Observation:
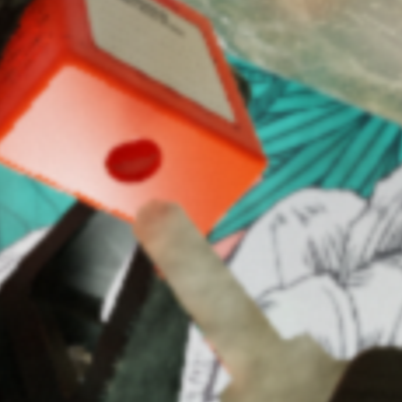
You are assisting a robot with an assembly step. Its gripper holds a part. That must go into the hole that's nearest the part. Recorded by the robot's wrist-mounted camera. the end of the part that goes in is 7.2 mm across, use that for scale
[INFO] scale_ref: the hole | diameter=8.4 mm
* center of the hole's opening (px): (134, 161)
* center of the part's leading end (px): (147, 207)

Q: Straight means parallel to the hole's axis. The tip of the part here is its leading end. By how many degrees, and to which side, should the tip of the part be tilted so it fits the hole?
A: 18° to the right

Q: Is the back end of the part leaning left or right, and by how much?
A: Right, 18°
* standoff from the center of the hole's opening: 10.3 mm
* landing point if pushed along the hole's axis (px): (136, 161)

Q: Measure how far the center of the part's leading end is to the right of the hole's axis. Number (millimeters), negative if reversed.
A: 0.4

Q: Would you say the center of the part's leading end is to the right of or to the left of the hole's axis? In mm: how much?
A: right, 0.4 mm

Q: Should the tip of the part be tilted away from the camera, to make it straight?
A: Yes

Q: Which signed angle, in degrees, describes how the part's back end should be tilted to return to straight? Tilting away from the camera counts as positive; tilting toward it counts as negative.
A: -6°
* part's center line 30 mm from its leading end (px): (265, 370)
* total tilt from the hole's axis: 19°
